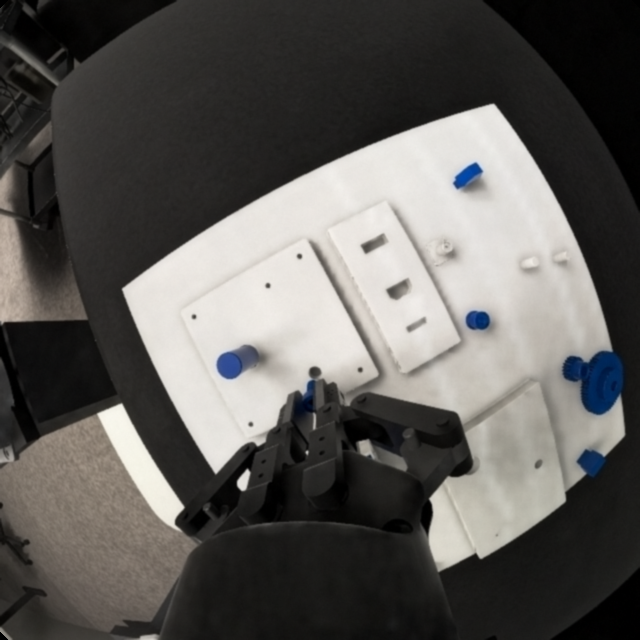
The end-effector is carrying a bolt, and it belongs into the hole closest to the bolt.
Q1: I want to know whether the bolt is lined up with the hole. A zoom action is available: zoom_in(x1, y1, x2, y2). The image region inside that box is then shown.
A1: zoom_in(260, 320, 360, 420)
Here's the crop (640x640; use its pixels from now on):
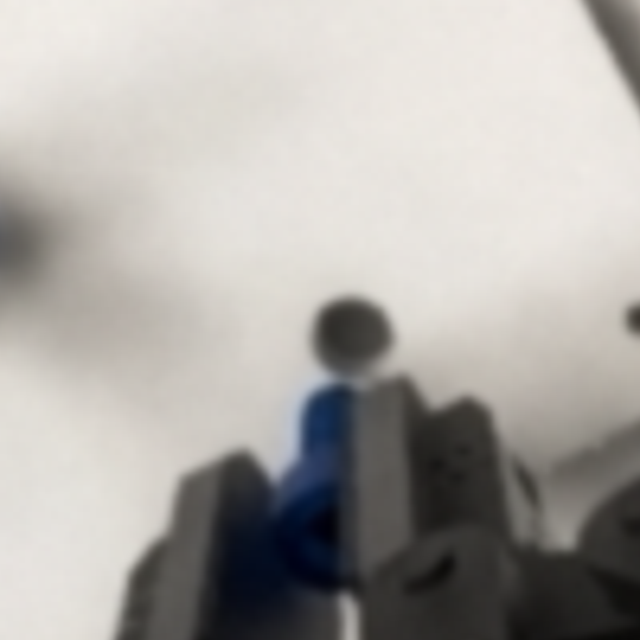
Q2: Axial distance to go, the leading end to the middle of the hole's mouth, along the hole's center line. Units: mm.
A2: Hard to tell when looking along the axis: probably 0 to 11 mm. A side view would settle it.
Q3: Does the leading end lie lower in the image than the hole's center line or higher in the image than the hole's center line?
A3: lower
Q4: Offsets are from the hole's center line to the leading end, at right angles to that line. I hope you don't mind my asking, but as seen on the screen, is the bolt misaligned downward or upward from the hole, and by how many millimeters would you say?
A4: Downward, 7.9 mm
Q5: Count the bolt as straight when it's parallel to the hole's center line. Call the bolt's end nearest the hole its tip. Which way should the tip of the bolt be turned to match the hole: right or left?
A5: Right
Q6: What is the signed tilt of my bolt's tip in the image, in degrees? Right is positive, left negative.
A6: -3.4°
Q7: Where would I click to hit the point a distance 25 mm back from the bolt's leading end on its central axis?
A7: x=338, y=524
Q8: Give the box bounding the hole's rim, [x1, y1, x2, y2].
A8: [311, 298, 392, 377]
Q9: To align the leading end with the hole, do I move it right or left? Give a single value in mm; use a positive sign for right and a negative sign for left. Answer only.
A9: 1.3
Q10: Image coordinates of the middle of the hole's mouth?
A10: x=352, y=338
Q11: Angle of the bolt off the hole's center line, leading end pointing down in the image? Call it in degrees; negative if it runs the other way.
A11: -12.1
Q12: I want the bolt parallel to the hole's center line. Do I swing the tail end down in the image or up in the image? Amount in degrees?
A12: up, 12.1°
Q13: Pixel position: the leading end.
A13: x=338, y=415
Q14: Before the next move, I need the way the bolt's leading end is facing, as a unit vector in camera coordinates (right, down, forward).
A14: [-0.02, -0.23, 0.97]
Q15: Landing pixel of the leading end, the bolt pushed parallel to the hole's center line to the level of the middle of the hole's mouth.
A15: x=341, y=408
